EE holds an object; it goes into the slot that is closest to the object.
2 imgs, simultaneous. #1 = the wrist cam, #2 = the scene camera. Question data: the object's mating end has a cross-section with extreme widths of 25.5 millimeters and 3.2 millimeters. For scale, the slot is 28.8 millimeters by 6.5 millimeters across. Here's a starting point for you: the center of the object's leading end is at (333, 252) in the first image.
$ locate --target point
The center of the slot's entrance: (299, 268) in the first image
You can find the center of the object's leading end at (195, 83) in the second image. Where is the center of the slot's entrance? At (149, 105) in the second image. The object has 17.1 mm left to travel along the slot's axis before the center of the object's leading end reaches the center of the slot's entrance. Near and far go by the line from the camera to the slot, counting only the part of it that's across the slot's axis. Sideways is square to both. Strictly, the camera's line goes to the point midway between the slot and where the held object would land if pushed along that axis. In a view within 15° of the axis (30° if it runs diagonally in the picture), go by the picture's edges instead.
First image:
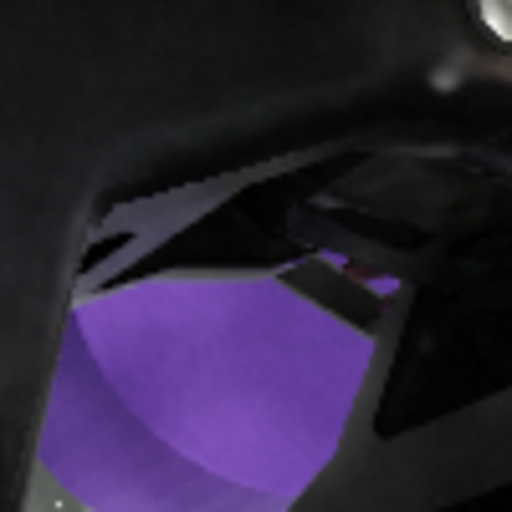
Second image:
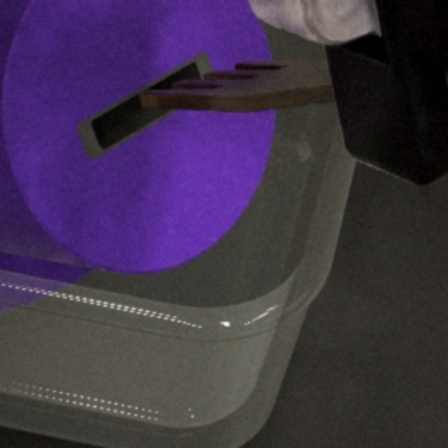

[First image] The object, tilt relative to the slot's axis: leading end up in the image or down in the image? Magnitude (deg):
11° up
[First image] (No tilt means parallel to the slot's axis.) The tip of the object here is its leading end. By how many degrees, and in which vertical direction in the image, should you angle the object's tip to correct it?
11° down
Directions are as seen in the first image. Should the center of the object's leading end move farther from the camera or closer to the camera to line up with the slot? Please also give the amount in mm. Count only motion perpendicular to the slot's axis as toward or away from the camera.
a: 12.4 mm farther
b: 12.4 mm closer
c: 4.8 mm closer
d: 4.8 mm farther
d
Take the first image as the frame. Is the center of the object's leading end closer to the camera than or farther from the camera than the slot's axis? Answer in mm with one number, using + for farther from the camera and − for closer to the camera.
-4.8
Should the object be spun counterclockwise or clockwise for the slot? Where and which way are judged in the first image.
Counterclockwise
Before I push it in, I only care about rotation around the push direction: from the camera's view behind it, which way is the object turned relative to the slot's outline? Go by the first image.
Clockwise
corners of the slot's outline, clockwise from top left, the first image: (225, 197), (391, 303), (375, 338), (205, 230)
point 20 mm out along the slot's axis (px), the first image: (360, 218)
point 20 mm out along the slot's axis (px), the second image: (210, 108)
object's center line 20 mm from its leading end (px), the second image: (244, 85)
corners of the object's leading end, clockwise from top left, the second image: (137, 93), (247, 60), (250, 75), (141, 108)
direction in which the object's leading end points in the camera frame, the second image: [-0.49, -0.09, 0.87]
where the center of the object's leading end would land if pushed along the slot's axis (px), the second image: (142, 82)
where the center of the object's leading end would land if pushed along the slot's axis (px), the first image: (283, 293)
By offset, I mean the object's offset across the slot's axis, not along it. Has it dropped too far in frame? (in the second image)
No
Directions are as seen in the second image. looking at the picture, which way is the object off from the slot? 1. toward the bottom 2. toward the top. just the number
2
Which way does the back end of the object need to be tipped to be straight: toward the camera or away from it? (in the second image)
The back end needs to be tipped away from the camera.
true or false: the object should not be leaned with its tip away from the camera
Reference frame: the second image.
true
